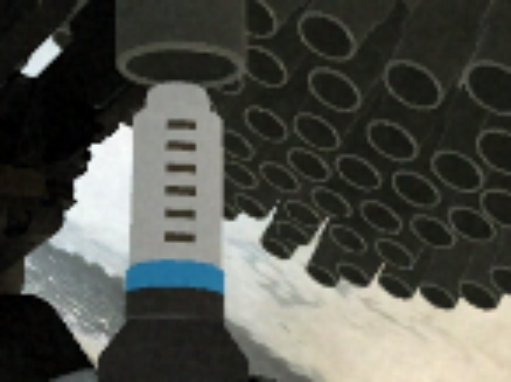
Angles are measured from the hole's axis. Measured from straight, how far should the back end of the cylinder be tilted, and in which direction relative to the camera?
8°, away from the camera

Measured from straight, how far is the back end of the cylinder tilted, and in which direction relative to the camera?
8°, toward the camera

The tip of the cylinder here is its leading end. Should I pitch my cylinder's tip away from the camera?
No.

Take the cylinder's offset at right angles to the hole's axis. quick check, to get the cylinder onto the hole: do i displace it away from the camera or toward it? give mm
toward the camera, 3.5 mm

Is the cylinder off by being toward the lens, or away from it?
Away from the lens, 3.5 mm.

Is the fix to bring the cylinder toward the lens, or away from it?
Toward the lens, 3.5 mm.
